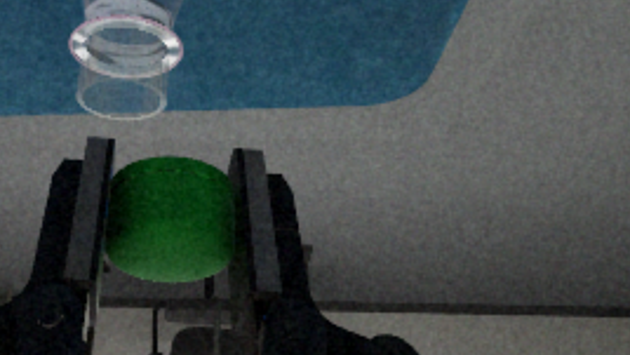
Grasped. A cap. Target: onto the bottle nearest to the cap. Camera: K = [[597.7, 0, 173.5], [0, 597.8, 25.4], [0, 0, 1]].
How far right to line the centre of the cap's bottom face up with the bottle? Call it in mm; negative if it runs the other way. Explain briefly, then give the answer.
Leading end at x=171, y=191, bottle at x=121, y=100
Gap along the axis ≈ 25.8 mm
Pushed straight on, it lands at x=174, y=98
Its miss has a component of 53.2 px right
Scale that way ≈ 3.65 px/mm
Offset = 53.2 / 3.65 = 14.6 mm
Answer: -14.6
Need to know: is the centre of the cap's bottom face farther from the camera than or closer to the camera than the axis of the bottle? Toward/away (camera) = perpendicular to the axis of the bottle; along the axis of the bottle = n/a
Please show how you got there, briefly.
Leading end at x=171, y=191, bottle at x=121, y=100
Gap along the axis ≈ 25.8 mm
Pushed straight on, it lands at x=174, y=98
Its miss has a component of 5.4 px closer to the camera
Scale that way ≈ 1.73 px/mm
Offset = 5.4 / 1.73 = 3.1 mm
Answer: Closer
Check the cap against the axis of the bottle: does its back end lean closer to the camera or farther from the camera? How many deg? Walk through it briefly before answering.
Leading end at x=171, y=191
10 mm back along its center line: x=170, y=228
If it were straight, that would be at x=169, y=232
The difference has a component of 2.5 px closer to the camera
At about 1.27 px/mm, that's 2.5 / 1.27 = 2.0 mm
Its back end leans asin(2.0 / 10) = 12° that way, so its leading end points farther from the camera
Answer: Closer, 12°
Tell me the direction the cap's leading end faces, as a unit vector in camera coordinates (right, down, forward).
[0.02, -0.69, 0.72]
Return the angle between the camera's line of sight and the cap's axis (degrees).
59°
